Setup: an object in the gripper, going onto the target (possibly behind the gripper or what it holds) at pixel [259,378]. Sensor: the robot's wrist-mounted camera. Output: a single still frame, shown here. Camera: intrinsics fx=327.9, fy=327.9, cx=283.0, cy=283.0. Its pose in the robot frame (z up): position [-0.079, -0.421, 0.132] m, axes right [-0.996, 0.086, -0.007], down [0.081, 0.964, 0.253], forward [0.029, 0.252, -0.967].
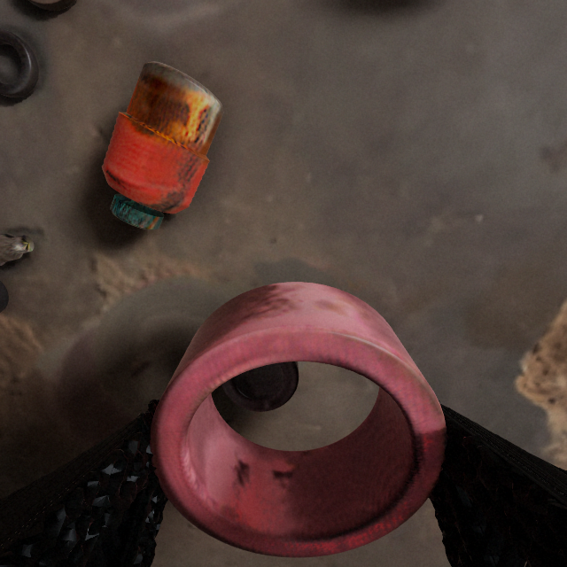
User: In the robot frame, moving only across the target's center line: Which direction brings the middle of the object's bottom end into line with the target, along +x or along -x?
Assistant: +x

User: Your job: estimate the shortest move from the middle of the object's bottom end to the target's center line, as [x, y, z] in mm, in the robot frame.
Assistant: [12.3, 2.5, 0.0]

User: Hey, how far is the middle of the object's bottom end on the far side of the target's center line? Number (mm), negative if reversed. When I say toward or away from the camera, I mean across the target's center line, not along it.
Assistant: -4

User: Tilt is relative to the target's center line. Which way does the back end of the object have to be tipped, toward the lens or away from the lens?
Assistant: Toward the lens

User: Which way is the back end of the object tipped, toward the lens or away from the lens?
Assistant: Away from the lens

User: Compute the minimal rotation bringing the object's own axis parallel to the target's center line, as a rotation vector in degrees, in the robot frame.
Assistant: [5, 0, 0]

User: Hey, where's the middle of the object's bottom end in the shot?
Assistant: (294, 384)

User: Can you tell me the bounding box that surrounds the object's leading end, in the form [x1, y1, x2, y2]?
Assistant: [185, 280, 404, 467]

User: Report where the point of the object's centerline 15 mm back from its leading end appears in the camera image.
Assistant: (296, 418)

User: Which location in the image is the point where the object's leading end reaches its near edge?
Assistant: (302, 280)

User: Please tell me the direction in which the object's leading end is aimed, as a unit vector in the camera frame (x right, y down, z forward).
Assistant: [0.00, -0.33, 0.94]

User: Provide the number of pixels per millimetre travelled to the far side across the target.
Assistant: 2.6

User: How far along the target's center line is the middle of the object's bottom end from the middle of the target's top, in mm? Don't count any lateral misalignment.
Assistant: 9 mm

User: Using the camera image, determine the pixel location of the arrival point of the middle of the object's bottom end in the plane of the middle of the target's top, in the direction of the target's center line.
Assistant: (293, 369)

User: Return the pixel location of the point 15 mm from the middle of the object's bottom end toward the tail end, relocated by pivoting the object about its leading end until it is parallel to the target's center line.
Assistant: (295, 414)
